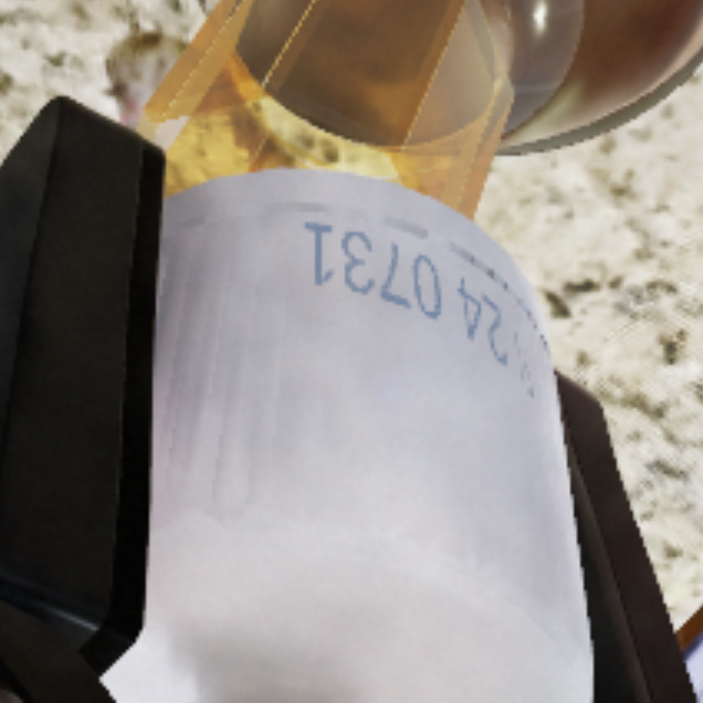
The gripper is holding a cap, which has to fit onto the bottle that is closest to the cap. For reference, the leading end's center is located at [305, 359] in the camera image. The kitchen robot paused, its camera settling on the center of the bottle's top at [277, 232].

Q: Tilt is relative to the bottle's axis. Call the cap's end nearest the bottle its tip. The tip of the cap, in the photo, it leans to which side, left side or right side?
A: left
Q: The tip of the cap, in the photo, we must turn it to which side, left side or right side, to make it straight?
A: right
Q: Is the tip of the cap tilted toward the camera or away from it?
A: away
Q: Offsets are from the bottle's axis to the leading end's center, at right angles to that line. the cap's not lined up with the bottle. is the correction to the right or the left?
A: to the left
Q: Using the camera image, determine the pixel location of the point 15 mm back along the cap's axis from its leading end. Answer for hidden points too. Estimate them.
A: [289, 556]
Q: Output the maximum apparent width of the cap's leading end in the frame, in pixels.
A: 480
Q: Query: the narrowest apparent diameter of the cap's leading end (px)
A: 344
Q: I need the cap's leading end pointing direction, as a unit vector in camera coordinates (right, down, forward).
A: [0.07, -0.60, 0.80]
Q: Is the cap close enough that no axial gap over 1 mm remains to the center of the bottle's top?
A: no
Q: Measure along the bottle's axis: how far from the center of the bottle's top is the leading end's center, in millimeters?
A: 11 mm
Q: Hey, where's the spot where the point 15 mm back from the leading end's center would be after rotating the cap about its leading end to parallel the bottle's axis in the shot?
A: [223, 547]
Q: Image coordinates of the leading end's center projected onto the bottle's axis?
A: [224, 336]
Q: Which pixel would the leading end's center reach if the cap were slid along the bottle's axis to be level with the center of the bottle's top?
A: [352, 252]
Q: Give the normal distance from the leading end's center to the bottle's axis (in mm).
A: 6
